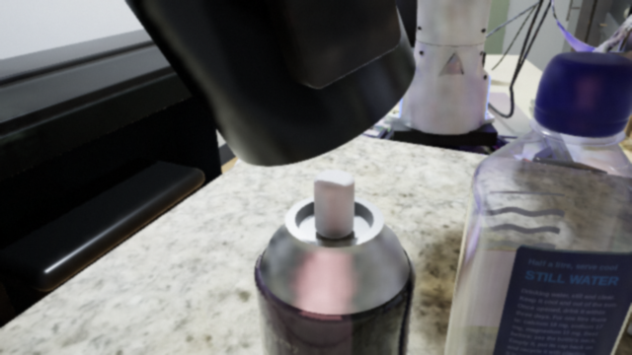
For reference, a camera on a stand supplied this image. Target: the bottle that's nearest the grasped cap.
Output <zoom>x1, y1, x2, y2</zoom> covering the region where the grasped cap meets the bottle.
<zoom>130, 0, 450, 320</zoom>
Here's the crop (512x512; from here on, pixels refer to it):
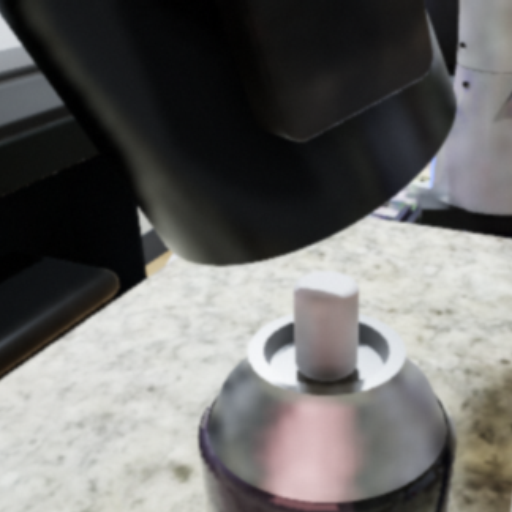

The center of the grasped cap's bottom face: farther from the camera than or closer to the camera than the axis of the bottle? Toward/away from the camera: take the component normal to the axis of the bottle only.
closer

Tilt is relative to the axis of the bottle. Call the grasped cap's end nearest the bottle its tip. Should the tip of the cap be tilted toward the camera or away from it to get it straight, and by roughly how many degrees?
Toward the camera, 12°

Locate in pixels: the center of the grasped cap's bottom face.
(300, 156)

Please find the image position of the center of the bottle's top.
(326, 283)

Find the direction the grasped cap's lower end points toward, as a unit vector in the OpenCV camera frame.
[0.42, 0.71, 0.57]

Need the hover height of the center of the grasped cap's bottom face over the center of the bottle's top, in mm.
24.9 mm

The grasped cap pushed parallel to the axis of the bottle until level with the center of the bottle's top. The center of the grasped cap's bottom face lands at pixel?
(302, 292)

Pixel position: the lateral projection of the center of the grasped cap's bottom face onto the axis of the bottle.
(325, 149)
